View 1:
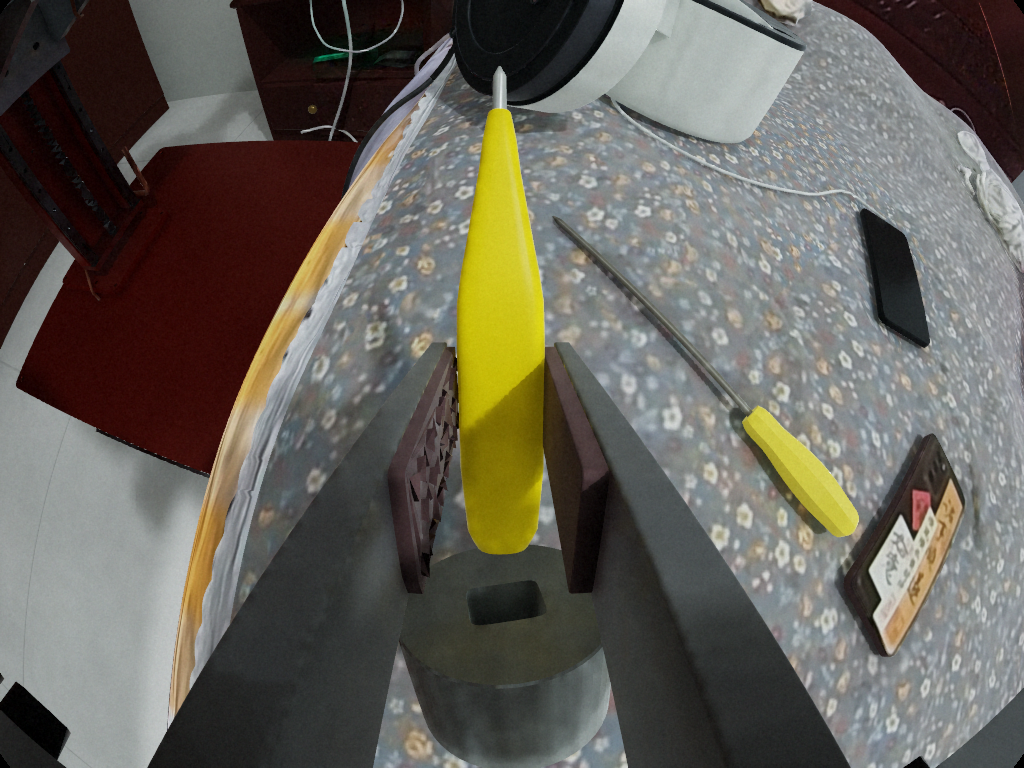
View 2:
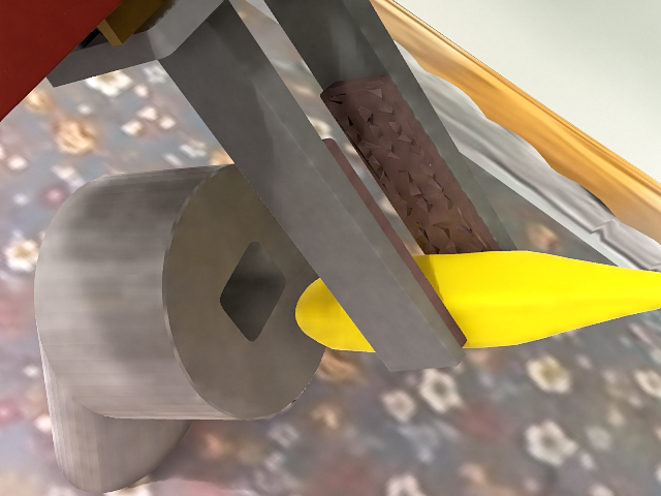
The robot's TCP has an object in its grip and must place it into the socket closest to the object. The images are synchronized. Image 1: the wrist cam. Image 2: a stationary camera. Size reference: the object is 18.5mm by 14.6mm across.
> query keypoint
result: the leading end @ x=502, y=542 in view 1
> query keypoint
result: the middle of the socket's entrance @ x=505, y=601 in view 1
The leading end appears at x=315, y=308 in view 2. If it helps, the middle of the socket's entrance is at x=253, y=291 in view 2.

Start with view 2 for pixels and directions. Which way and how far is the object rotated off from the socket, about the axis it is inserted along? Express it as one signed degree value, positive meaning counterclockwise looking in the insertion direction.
-6°

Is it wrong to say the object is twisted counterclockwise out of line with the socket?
Yes

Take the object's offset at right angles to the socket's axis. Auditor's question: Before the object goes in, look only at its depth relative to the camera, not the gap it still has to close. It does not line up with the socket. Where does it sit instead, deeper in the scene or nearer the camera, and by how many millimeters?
Deeper in the scene, 3 mm

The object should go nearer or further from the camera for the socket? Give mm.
Nearer, 3 mm.

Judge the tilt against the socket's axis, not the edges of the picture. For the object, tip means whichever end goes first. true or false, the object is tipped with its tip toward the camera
false

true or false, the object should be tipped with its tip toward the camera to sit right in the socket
true

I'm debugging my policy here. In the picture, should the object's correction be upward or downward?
Upward

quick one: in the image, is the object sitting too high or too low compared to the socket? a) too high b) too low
b

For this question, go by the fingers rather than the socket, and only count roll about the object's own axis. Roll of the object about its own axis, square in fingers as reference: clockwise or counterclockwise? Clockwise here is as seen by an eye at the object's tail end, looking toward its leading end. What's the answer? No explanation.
Counterclockwise
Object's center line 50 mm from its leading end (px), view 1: x=500, y=347
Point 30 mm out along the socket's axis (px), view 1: x=495, y=503
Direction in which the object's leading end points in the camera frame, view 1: [0.00, 0.96, 0.27]
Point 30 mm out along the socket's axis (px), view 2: x=355, y=287
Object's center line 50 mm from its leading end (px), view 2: x=483, y=299
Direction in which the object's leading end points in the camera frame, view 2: [-0.71, 0.05, 0.71]
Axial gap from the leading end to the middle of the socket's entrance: 16 mm
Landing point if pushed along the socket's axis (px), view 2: x=262, y=309
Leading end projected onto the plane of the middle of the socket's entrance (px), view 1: x=506, y=589
